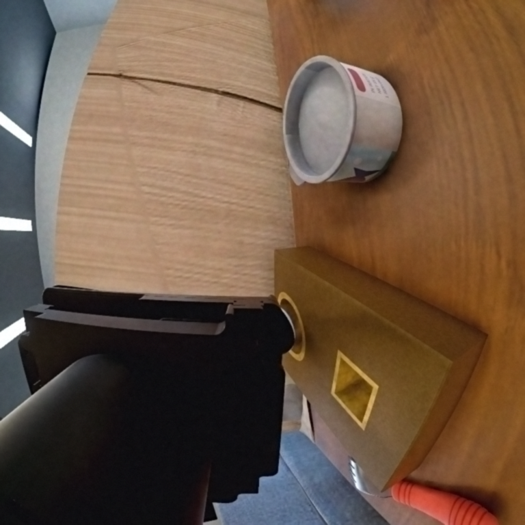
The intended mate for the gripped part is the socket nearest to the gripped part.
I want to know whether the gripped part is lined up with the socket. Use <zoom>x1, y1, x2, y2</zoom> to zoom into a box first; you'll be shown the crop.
<zoom>230, 270, 330, 370</zoom>
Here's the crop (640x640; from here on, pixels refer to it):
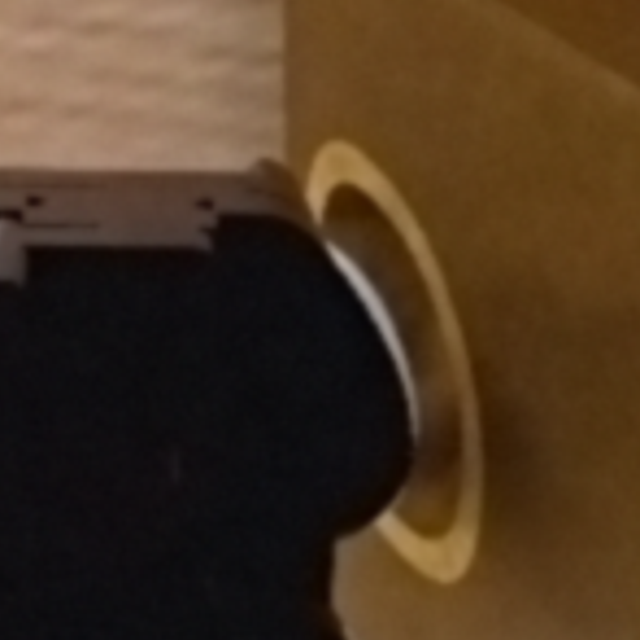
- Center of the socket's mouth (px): (385, 360)
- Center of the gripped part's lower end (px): (324, 372)
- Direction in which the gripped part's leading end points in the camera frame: [0.78, -0.04, 0.63]
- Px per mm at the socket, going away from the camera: 3.5
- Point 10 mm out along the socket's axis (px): (302, 380)
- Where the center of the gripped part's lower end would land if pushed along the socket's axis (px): (384, 358)
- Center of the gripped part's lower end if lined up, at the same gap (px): (325, 375)

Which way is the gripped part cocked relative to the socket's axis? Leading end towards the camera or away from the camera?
Away

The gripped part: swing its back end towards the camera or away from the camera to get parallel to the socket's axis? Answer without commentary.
Away
